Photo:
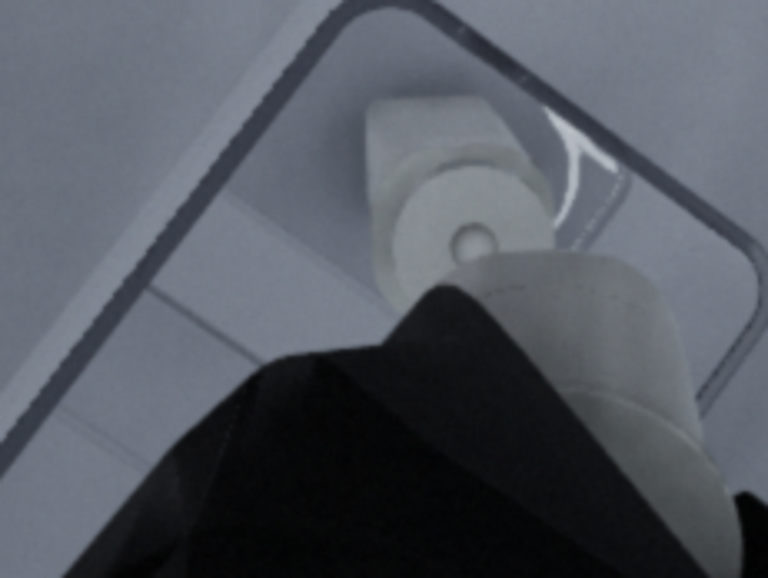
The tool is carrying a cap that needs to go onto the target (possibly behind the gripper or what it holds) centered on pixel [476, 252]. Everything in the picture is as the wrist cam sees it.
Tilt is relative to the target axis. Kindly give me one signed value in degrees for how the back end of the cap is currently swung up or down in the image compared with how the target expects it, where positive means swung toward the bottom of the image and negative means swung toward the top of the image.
+13°
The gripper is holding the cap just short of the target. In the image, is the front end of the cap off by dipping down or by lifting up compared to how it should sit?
up
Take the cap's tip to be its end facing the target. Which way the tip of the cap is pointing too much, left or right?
It points too much to the right.
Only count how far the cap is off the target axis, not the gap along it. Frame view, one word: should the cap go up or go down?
down
